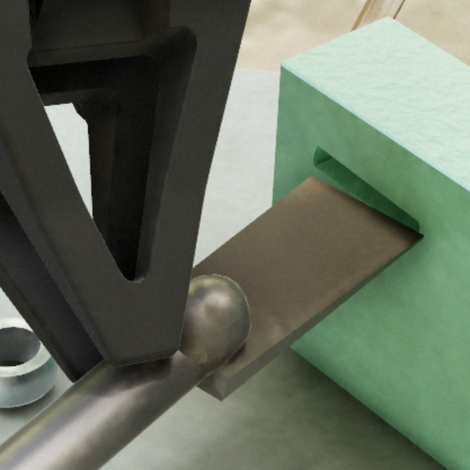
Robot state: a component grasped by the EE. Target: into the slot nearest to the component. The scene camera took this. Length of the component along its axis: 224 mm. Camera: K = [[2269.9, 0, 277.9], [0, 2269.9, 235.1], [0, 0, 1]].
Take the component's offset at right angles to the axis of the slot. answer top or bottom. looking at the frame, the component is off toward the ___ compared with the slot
bottom
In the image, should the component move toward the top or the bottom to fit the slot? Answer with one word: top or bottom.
top
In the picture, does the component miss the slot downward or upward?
It misses downward in the picture.
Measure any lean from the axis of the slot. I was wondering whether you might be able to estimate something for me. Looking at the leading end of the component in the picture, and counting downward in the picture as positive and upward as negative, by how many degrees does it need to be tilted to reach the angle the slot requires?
+11°
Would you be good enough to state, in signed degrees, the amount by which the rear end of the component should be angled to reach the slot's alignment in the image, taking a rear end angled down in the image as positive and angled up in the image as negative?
-11°
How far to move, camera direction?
2.4 mm away from the camera.
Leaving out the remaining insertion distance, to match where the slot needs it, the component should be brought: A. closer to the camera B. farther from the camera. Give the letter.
B
